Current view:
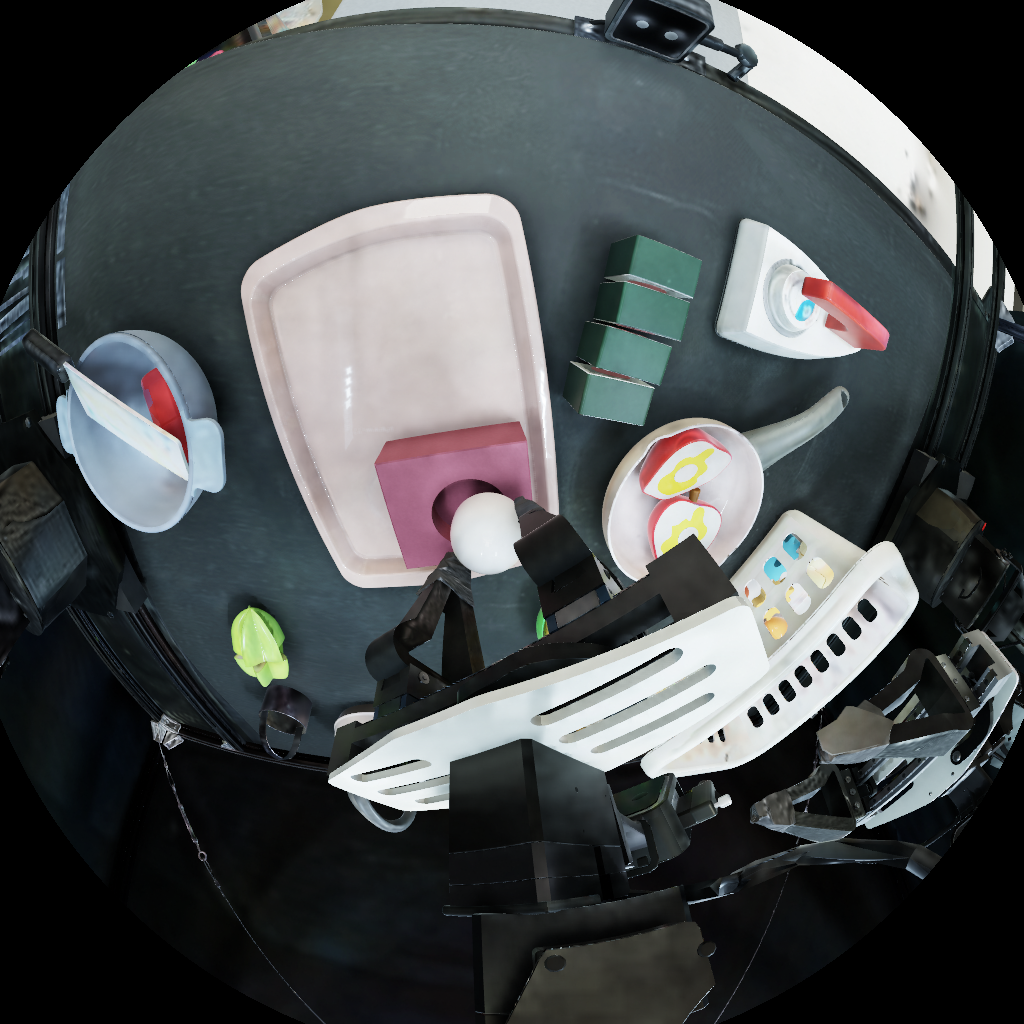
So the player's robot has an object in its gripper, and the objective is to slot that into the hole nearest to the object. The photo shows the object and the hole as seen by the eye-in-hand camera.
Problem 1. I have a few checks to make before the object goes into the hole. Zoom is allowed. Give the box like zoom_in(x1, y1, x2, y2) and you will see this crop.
zoom_in(410, 370, 610, 570)
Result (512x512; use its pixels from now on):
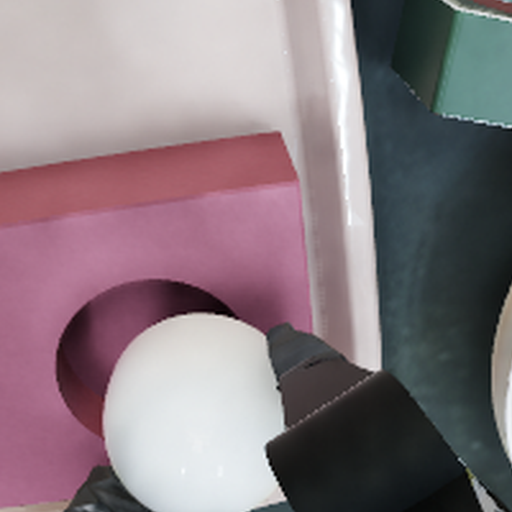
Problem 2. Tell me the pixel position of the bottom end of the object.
x=205, y=401
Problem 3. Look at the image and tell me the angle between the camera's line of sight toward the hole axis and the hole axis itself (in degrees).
32
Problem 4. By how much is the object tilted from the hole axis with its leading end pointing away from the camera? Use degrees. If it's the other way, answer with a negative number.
8
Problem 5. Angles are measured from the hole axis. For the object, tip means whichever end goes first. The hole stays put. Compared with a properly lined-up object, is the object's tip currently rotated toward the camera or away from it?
The tip is rotated 8° away from the camera.
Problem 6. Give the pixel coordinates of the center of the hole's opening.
x=156, y=369
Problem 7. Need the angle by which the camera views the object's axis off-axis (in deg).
26
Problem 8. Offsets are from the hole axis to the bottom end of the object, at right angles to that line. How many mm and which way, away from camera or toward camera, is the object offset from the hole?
4.1 mm away from the camera.
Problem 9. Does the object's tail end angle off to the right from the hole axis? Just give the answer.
no
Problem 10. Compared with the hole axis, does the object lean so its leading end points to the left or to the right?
right
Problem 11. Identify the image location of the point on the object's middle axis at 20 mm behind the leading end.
x=197, y=449
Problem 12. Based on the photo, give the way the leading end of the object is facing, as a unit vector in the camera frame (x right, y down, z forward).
[0.02, -0.40, 0.92]
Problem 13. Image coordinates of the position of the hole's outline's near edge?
x=149, y=278
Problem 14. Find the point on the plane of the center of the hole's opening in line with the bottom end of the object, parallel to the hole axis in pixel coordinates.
x=203, y=384
